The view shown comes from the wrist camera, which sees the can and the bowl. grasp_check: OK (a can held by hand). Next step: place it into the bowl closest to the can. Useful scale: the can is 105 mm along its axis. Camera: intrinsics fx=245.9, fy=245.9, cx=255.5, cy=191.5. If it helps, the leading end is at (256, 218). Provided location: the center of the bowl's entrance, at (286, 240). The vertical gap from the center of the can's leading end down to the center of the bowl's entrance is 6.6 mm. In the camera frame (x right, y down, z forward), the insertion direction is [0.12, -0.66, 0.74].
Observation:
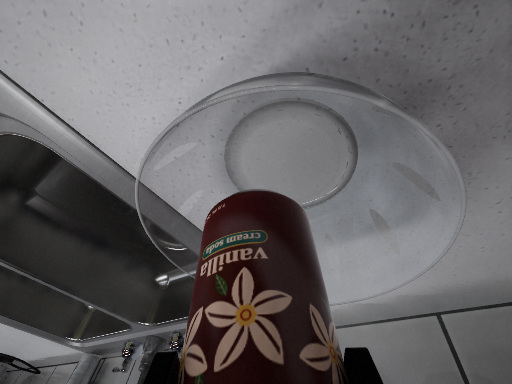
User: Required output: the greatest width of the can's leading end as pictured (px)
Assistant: 82 px

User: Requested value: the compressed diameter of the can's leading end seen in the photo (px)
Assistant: 55 px

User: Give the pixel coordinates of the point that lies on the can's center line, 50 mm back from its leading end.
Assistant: (259, 306)

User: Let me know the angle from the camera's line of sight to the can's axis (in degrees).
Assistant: 48°

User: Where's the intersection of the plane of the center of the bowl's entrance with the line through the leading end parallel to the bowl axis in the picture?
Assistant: (258, 209)

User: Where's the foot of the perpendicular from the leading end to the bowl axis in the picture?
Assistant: (285, 248)

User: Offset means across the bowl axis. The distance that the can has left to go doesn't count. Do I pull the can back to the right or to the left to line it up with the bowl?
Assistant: right

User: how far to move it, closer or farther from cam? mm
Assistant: farther, 26 mm

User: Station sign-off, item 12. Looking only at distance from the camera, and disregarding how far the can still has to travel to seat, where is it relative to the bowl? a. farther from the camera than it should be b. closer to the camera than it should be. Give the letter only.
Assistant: b

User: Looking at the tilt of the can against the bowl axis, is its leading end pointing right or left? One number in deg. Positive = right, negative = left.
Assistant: -8

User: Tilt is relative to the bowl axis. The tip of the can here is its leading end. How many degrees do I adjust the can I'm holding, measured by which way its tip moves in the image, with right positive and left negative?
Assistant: 8°

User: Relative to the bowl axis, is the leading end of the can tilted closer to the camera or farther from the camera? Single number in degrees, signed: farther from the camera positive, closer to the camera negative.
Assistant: 0
